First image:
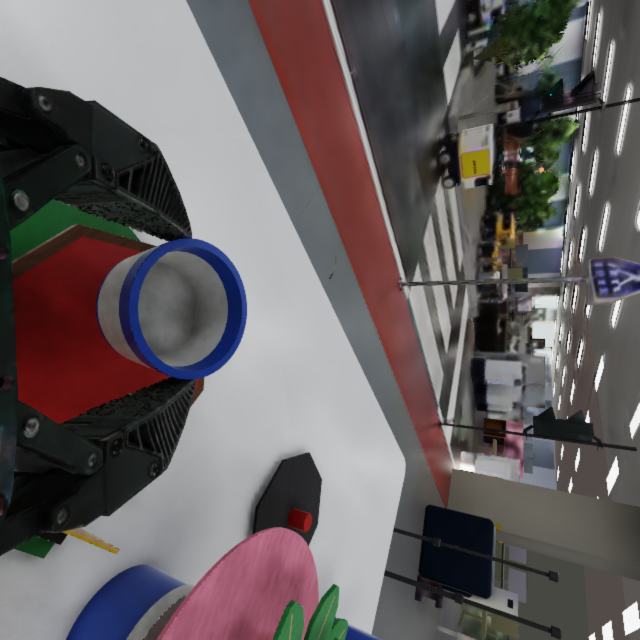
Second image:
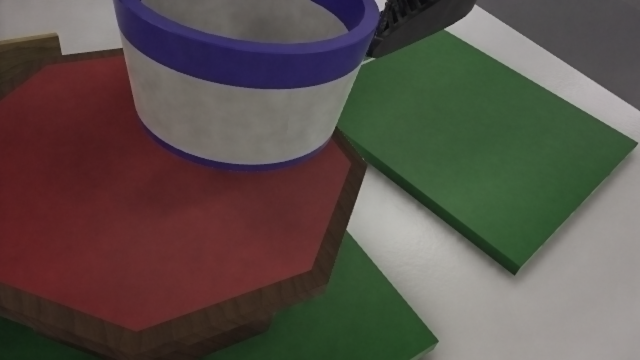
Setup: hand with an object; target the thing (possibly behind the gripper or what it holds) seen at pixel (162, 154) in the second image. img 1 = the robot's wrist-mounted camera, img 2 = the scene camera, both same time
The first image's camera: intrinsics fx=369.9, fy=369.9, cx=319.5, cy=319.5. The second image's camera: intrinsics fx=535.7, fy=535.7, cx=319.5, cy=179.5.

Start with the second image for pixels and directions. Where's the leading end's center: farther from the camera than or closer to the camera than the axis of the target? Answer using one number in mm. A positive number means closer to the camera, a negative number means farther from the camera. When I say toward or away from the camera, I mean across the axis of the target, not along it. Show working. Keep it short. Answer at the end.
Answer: The second image: leading end at [238, 109], target at [162, 154]
The first image: leading end at [152, 308], target at [119, 352]
Let g be the gap along the axis, d the offset away from the second image's camera, and s the offset to the right in the second image
s ≈ 23.9 mm
In the second image it looks 13.0 mm out along the axis: 0.73 g + 0.68 d - 0.06 s = 13.0
In the first image it looks 12.0 mm out along the axis: 0.54 g - 0.72 d - 0.43 s = 12.0
Solving: g = 28.6 mm, d = -9.5 mm
Answer: 9.5
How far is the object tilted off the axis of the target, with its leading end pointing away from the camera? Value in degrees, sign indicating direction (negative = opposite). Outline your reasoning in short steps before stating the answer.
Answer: If it were straight, the object would be seen about 52° from end-on
It's seen about 56° from end-on
Its tail end leans 56 - 52 = 4° farther from the camera, so its leading end points closer to the camera
Answer: -4
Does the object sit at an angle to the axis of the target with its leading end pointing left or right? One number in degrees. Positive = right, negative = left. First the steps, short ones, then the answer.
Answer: Leading end at [238, 109]
30 mm back along its center line: [247, 16]
If it were straight, that would be at [245, 19]
The difference has a component of 2.9 px right
At about 3.77 px/mm, that's 2.9 / 3.77 = 0.8 mm
Its tail end leans asin(0.8 / 30) = 2° that way, so its leading end points left
Answer: -2
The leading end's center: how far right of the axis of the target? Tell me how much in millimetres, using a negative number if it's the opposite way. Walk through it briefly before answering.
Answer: Leading end at [238, 109], target at [162, 154]
Gap along the axis ≈ 28.4 mm
Pushed straight on, it lands at [233, 175]
Its miss has a component of 71.6 px right
Scale that way ≈ 3.0 px/mm
Offset = 71.6 / 3.0 = 23.9 mm
Answer: 23.9
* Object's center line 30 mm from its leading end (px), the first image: [187, 309]
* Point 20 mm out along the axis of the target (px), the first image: [141, 354]
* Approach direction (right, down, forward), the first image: [-0.87, -0.02, 0.49]
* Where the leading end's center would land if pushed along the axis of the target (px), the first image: [120, 308]
